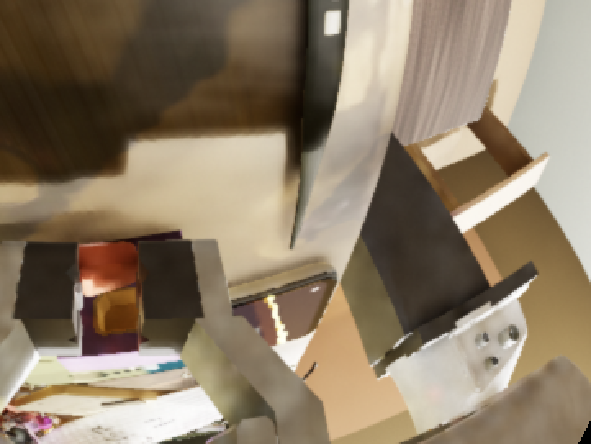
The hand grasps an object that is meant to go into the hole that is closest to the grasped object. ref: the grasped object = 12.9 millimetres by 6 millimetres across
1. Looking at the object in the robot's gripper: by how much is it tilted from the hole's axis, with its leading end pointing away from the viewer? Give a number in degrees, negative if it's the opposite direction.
5
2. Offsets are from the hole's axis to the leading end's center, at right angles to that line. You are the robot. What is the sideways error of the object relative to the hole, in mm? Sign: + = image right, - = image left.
-3.0 mm
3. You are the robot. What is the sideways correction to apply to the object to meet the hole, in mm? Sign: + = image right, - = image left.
+3.0 mm
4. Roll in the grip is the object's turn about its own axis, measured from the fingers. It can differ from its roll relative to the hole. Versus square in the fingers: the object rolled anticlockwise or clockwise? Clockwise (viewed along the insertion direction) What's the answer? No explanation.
anticlockwise
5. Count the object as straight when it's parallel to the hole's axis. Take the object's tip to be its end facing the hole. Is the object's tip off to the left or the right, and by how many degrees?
The left, 5°
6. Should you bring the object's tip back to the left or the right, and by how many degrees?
The right, 5°
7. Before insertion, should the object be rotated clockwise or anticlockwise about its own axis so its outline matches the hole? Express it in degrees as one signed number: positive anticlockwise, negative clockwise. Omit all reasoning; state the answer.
-13
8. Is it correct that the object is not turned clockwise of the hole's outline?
Yes
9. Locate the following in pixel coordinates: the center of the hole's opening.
[132, 308]
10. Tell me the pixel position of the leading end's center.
[108, 280]
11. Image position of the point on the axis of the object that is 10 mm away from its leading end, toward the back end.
[104, 259]
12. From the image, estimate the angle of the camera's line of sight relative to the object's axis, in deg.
25
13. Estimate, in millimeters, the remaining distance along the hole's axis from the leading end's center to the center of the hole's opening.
16.9 mm
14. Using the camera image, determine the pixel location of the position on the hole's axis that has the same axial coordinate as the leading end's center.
[122, 277]
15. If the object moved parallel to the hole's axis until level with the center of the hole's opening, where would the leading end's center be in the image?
[121, 311]
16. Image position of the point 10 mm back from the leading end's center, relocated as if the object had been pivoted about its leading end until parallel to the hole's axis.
[99, 256]
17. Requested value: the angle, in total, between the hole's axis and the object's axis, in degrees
7
